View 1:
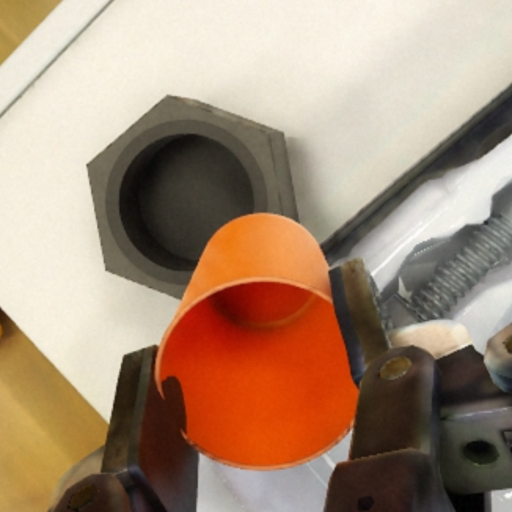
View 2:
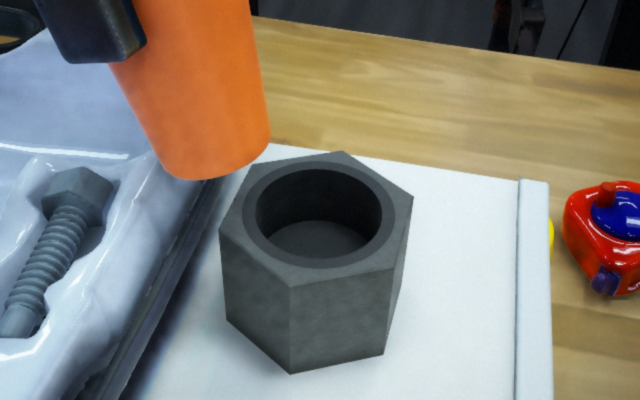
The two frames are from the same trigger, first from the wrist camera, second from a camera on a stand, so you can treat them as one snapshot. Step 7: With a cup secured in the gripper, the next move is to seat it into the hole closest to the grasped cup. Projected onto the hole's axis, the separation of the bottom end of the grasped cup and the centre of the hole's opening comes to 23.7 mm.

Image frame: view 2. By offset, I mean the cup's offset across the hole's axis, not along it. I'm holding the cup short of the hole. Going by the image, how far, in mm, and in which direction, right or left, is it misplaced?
27.3 mm, left
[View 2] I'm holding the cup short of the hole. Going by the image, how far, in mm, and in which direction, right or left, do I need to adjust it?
27.3 mm, right
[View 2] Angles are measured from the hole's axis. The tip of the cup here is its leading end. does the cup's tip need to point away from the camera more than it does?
yes
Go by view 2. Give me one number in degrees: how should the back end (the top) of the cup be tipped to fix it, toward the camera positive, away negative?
+9.2°
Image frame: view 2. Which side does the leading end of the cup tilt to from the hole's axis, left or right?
right
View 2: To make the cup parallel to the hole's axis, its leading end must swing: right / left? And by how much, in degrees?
13.0° left
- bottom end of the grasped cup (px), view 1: [262, 270]
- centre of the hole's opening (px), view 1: [185, 202]
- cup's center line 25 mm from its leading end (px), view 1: [262, 316]
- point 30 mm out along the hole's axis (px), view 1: [160, 212]
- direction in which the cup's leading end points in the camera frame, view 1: [-0.01, -0.32, 0.95]
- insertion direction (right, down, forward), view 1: [0.10, -0.07, 0.99]
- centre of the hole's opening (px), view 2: [318, 211]
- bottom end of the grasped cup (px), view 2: [217, 149]
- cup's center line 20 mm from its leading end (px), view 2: [194, 82]
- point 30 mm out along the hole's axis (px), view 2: [321, 128]
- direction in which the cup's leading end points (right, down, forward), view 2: [0.21, 0.80, 0.56]
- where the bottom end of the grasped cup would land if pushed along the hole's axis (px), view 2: [222, 213]
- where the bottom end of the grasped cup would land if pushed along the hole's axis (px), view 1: [273, 257]
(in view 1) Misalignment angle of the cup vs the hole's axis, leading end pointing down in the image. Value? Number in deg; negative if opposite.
-14.5
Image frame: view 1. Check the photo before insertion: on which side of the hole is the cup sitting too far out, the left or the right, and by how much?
The right, 23.2 mm
